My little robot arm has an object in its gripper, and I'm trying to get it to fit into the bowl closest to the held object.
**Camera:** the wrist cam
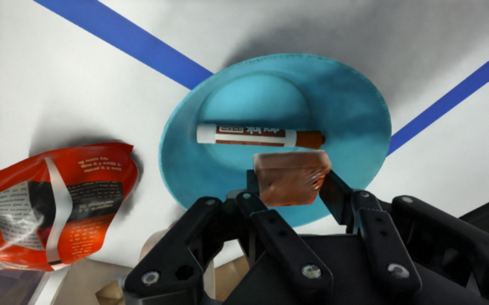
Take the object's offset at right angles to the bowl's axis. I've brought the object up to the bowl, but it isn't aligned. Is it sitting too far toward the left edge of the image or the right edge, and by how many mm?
The right edge, 8 mm
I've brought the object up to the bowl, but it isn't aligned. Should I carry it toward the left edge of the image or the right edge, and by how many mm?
The left edge, 8 mm
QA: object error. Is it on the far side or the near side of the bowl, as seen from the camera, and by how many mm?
Near side, 2 mm
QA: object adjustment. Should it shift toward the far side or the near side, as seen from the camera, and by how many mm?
Far side, 2 mm
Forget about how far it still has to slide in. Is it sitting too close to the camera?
Yes
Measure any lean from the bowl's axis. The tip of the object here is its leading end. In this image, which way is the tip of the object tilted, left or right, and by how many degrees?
Right, 2 degrees
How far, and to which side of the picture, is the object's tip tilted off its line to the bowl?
2° to the right
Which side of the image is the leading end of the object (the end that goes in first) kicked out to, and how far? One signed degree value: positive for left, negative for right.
-2°
